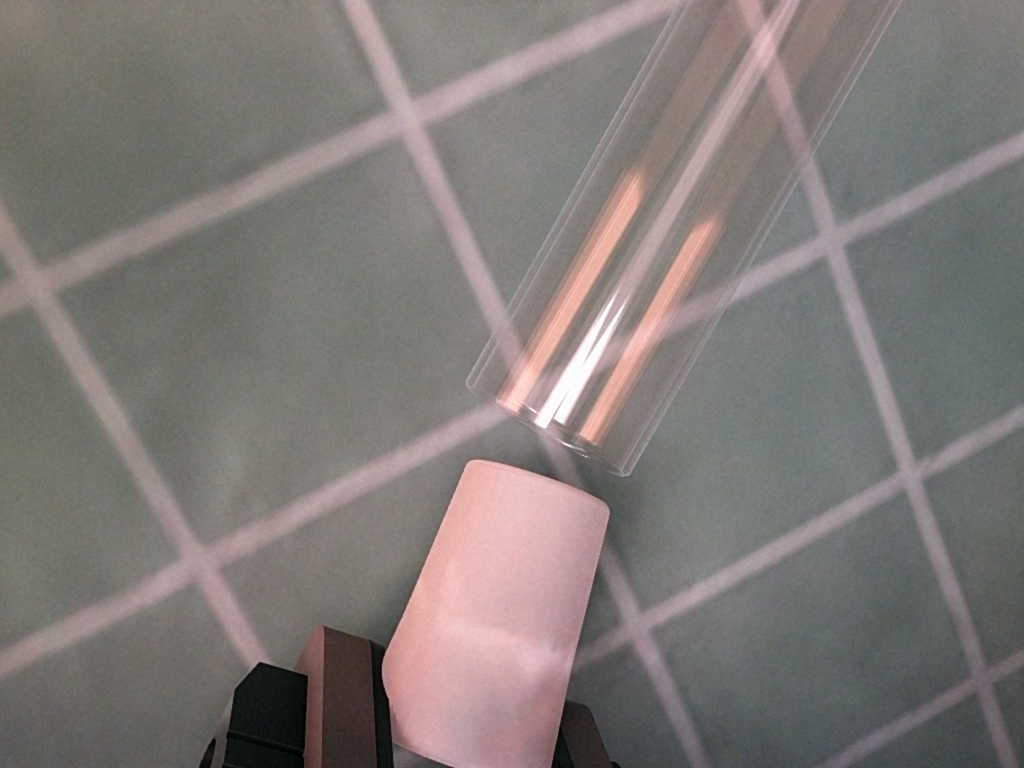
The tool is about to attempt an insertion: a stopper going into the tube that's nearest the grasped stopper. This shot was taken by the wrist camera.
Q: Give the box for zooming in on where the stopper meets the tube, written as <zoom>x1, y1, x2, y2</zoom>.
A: <zoom>190, 228, 730, 768</zoom>
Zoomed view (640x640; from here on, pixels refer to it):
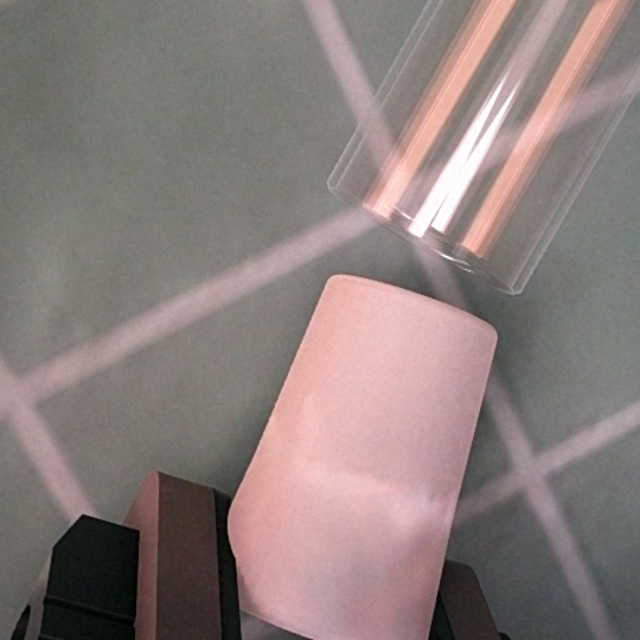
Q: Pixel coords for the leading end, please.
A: (414, 302)
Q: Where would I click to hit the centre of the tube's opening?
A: (422, 238)
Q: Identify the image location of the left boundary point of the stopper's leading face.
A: (329, 273)
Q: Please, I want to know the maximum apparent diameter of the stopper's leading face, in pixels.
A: 180 px
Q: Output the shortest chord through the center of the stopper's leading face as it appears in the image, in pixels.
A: 20 px
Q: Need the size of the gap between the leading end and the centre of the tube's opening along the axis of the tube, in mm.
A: 5.2 mm
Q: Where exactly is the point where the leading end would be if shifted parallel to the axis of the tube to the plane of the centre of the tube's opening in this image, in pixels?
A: (443, 251)
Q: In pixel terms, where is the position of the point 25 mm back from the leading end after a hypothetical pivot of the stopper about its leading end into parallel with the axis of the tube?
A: (277, 542)
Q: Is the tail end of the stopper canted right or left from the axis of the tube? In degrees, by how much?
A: Right, 11 deg
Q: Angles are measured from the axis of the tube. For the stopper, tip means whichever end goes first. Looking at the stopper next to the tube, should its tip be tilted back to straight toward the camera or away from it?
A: Its tip should be tilted back toward the camera.
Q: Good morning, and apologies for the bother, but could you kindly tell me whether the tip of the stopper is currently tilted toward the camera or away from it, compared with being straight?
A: Away
